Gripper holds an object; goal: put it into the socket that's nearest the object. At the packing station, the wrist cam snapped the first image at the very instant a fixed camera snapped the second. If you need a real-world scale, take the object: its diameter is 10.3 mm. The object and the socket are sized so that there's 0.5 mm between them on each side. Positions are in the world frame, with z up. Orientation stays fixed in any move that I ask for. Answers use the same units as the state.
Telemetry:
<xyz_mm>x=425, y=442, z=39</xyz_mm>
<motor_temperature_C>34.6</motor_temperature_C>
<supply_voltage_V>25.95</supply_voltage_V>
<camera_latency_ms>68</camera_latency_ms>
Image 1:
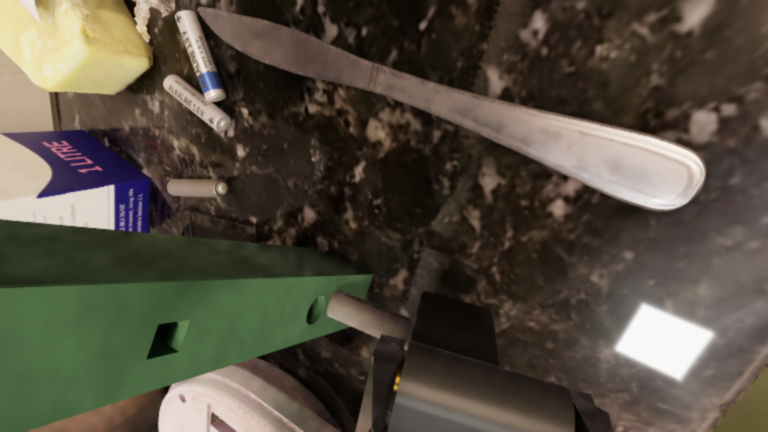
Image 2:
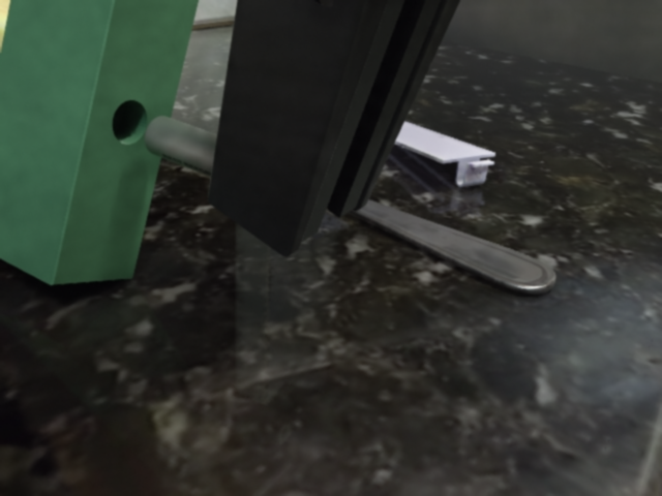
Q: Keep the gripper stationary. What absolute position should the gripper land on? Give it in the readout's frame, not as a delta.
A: x=425, y=442, z=39
